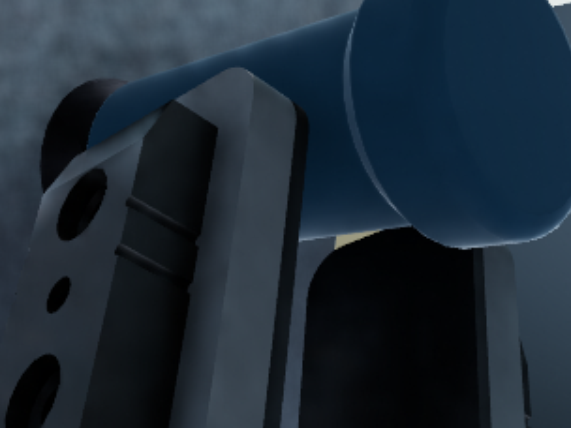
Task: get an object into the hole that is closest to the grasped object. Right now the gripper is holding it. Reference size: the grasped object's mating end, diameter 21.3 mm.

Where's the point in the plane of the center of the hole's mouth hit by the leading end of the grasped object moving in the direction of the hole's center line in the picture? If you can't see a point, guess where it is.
(118, 173)
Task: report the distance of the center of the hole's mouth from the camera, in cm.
13.1 cm
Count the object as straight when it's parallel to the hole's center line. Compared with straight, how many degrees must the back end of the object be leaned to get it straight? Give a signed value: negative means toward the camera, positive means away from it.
+2°
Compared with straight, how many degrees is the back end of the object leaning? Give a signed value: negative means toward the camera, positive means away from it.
-2°
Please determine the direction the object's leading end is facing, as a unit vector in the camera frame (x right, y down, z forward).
[-0.69, 0.23, 0.68]
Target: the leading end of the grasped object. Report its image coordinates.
(157, 167)
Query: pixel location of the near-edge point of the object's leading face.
(85, 177)
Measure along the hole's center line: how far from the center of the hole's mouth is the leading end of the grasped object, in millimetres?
7 mm
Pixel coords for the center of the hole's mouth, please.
(116, 170)
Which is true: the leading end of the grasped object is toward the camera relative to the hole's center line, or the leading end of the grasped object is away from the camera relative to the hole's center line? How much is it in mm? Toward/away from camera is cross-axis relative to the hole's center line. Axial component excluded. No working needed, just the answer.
0 mm
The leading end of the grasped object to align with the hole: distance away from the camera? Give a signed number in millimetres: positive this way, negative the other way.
0
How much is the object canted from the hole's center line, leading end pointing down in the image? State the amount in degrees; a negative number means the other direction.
+3
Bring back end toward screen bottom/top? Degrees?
Toward screen bottom, 3°
